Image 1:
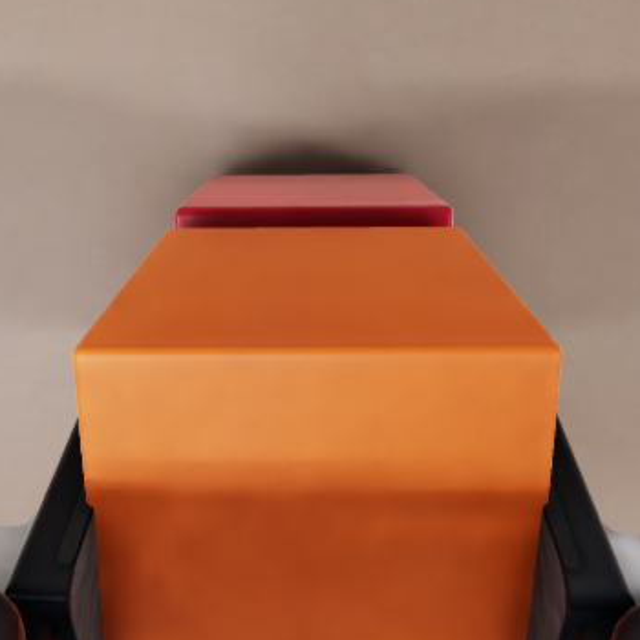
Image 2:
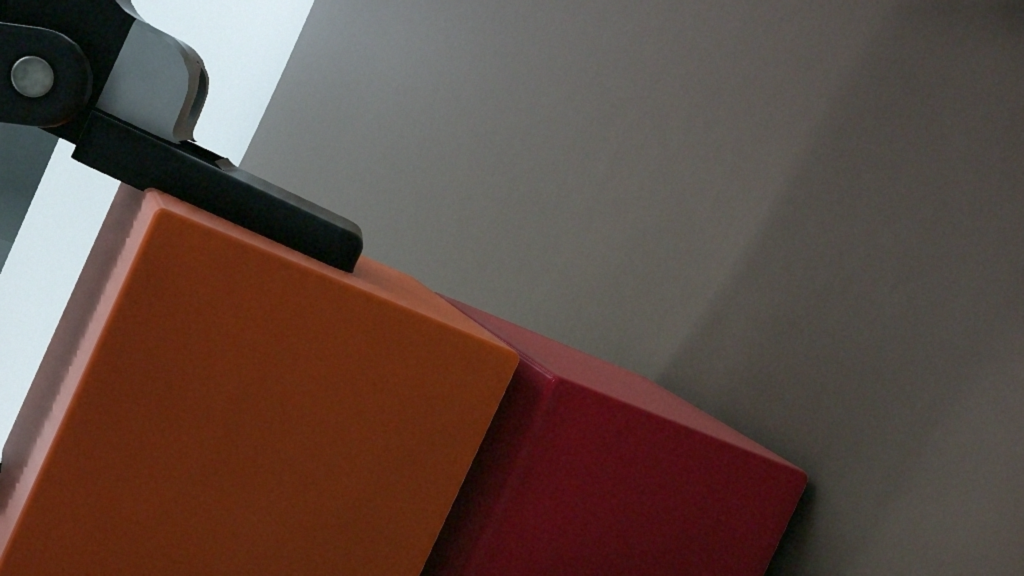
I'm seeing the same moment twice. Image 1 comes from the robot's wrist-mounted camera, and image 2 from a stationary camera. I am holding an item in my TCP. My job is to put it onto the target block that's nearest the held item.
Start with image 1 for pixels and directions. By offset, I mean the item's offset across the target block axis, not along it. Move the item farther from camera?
No
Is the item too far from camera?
Yes
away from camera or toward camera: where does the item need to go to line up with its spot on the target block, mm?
toward camera, 3 mm
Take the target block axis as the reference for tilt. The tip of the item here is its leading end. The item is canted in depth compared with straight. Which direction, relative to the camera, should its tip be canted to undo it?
Away from the camera
